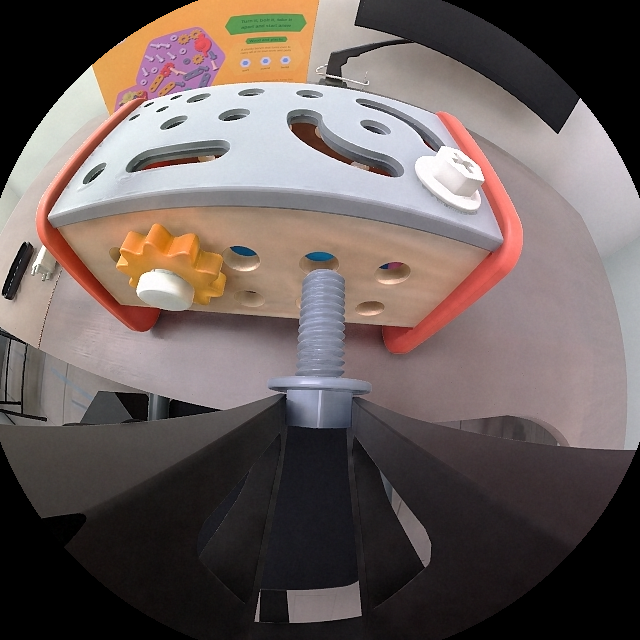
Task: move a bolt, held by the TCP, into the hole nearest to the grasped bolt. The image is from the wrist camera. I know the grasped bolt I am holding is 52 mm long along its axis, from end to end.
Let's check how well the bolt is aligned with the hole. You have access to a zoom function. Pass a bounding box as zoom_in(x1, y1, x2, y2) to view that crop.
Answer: zoom_in(160, 150, 460, 450)
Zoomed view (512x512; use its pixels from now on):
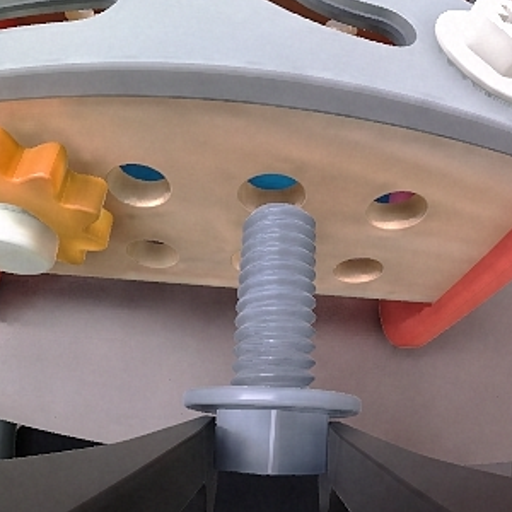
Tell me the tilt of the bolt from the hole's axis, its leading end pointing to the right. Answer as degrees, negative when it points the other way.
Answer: 1
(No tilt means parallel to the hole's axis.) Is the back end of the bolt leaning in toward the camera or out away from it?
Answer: away
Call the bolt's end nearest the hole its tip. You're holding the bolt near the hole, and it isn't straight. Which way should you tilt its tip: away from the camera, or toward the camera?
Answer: away
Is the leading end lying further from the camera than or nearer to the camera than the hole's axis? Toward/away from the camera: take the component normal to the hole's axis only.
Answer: nearer
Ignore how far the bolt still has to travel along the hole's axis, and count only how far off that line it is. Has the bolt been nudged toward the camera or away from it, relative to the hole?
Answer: Toward it
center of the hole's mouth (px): (271, 196)
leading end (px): (281, 218)
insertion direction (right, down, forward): [0.02, -0.89, 0.45]
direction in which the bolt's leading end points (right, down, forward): [0.04, -0.93, 0.37]
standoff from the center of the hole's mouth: 14.0 mm
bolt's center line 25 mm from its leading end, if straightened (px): (281, 325)
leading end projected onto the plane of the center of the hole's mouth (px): (282, 172)
